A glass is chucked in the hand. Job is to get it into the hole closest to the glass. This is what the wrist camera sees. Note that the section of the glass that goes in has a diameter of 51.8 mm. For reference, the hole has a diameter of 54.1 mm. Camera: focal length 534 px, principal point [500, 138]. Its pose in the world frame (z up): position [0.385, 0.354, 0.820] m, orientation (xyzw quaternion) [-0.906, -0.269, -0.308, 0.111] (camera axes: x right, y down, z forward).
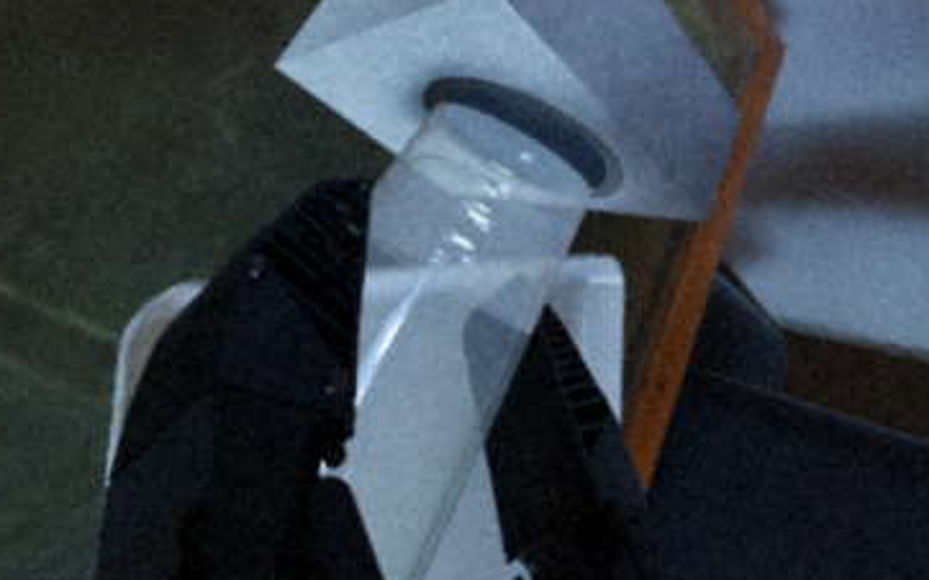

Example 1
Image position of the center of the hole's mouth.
[519, 144]

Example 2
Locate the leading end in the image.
[513, 149]

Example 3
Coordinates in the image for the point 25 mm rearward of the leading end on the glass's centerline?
[467, 229]

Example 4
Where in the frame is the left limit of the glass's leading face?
[437, 105]

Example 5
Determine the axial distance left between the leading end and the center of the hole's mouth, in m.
0.0061

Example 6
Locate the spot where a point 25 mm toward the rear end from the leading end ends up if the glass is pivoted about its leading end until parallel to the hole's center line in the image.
[474, 231]

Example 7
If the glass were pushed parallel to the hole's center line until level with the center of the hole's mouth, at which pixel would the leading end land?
[522, 131]

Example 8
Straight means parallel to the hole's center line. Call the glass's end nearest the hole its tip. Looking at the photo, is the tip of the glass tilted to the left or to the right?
To the right.

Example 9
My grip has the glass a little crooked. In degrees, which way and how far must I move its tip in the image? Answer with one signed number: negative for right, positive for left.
4°

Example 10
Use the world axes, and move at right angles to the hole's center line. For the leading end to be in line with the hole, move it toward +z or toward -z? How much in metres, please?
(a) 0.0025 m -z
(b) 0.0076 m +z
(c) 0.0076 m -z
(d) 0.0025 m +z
c

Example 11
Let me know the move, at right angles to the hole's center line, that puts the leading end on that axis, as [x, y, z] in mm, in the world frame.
[6.0, 0.0, -7.6]

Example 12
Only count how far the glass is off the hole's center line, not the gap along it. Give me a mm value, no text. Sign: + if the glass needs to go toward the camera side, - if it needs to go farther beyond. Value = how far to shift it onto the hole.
-9.7

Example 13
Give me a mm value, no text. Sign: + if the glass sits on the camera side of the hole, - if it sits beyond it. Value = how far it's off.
9.7

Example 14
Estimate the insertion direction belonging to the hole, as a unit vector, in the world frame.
[0.00, 1.00, 0.00]

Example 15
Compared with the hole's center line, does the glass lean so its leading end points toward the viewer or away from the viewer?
Toward

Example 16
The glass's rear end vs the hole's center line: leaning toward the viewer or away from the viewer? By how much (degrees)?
9 degrees away
